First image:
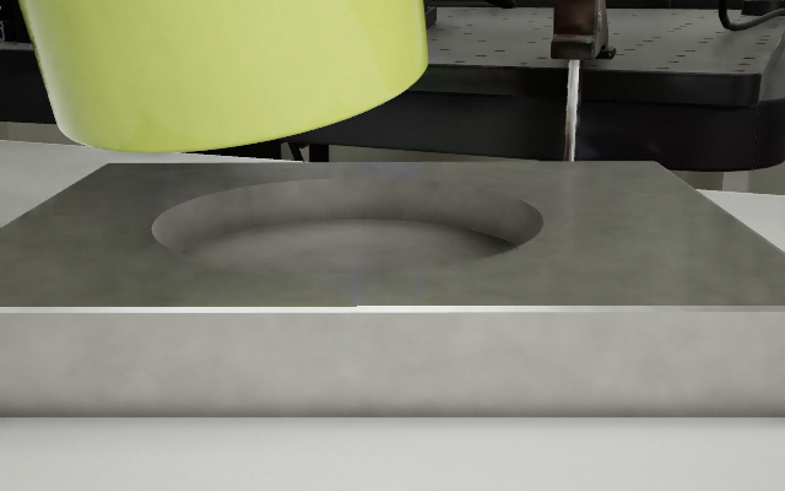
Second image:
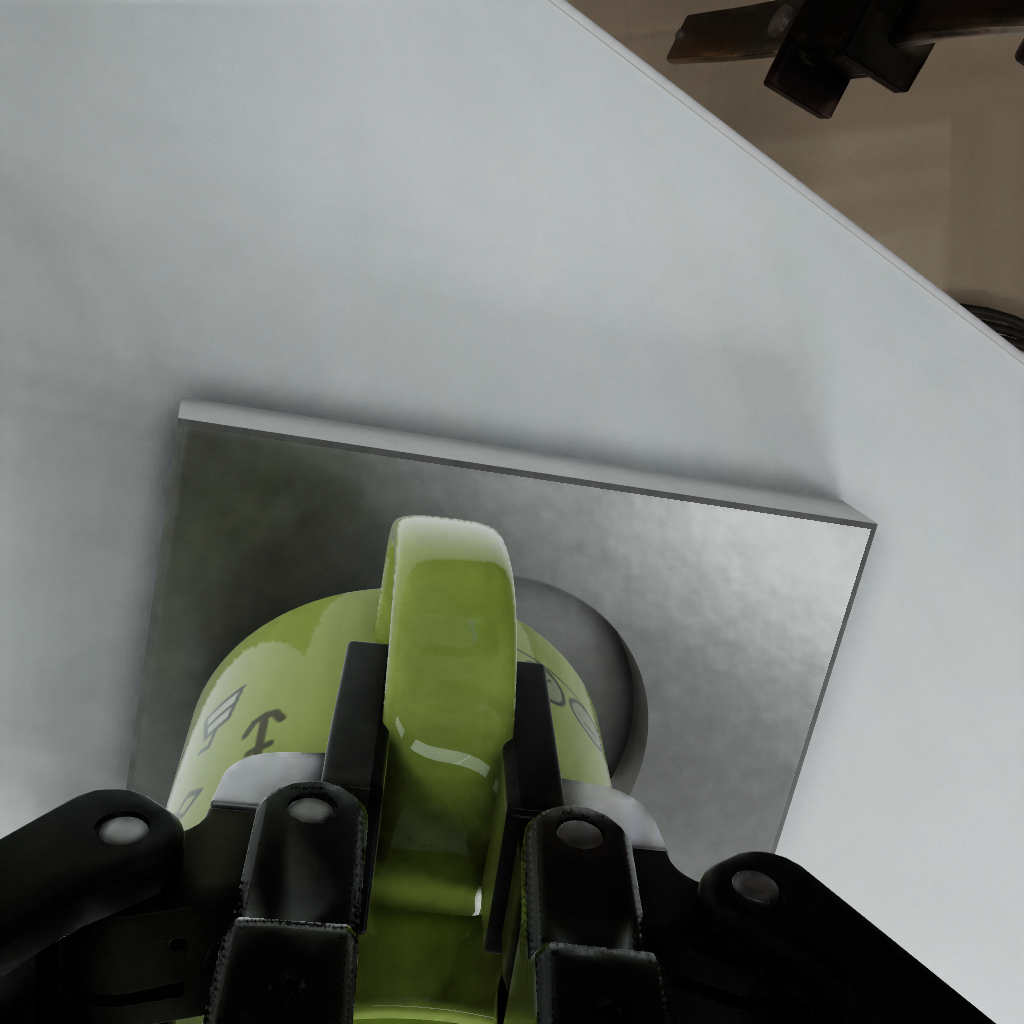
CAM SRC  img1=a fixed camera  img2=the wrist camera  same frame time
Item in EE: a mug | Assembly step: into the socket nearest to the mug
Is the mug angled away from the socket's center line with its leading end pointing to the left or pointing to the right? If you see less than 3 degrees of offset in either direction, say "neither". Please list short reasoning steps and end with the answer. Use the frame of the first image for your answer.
Leading end at [246, 83]
10 mm back along its center line: [237, 40]
If it were straight, that would be at [243, 38]
The difference has a component of 6.3 px to the left
At about 4.54 px/mm, that's 6.3 / 4.54 = 1.4 mm
Its tail end leans asin(1.4 / 10) = 8° that way, so its leading end points to the right
Final answer: Right

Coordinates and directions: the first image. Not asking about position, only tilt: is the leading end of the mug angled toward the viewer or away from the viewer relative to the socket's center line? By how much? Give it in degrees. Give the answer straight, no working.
11 degrees away

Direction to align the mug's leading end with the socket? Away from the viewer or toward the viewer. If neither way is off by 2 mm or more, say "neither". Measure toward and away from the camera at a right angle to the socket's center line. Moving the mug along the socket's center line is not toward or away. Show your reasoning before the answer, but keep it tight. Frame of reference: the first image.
The first image: leading end at [246, 83], socket at [349, 216]
The second image: leading end at [397, 759], socket at [472, 745]
Let g be the gap along the axis, d the offset away from the first image's camera, and s the offset to the right in the first image
s ≈ -22.1 mm
In the first image it looks 30.4 mm out along the axis: 0.97 g + 0.24 d + 0.01 s = 30.4
In the second image it looks -2.9 mm out along the axis: 0.52 g - 0.79 d + 0.33 s = -2.9
Solving: g = 28.3 mm, d = 13.1 mm
Final answer: Toward
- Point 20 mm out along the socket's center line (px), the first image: [347, 126]
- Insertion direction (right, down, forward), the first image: [0.01, 0.96, 0.27]
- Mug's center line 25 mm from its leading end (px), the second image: [393, 848]
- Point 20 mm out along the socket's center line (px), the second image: [489, 791]
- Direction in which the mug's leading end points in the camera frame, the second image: [-0.05, -0.48, 0.88]
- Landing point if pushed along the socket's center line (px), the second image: [381, 696]
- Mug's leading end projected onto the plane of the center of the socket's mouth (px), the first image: [252, 205]
